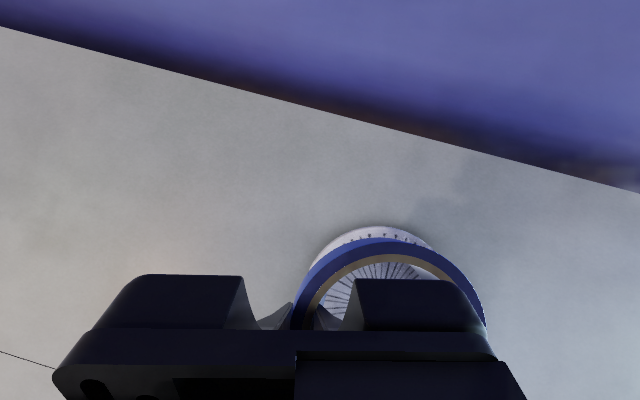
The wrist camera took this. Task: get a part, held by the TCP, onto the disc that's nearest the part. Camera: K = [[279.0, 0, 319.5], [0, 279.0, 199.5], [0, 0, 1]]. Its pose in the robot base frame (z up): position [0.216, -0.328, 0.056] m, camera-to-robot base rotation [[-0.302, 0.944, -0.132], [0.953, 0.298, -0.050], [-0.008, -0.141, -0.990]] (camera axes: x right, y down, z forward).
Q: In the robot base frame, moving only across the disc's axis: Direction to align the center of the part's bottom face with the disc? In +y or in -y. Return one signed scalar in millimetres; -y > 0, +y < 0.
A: -4.9

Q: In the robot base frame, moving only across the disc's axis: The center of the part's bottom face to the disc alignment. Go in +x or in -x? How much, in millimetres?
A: 4.8 mm -x

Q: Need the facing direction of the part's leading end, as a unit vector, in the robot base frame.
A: [-0.07, -0.09, -0.99]

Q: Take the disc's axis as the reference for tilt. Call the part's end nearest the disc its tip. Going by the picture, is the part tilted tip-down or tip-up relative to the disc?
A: tip-up

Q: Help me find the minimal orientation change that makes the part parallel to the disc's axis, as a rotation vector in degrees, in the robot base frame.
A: [5, -4, 0]

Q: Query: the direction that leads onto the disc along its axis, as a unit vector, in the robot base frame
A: [0.00, 0.00, -1.00]

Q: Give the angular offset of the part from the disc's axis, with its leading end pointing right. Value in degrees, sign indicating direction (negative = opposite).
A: -4

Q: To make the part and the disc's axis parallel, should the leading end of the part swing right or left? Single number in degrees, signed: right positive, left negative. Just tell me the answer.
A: 4

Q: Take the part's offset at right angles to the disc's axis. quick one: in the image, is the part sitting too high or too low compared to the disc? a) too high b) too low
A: b

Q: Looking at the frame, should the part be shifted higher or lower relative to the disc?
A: Higher

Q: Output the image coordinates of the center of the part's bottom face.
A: (377, 320)

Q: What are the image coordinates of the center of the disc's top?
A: (380, 306)

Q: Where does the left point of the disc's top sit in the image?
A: (300, 306)

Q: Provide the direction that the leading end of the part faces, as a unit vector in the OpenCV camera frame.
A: [-0.06, 0.05, 1.00]

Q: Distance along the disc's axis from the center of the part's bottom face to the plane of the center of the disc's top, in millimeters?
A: 21.3 mm

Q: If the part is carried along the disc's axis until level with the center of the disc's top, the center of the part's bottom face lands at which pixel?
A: (370, 311)
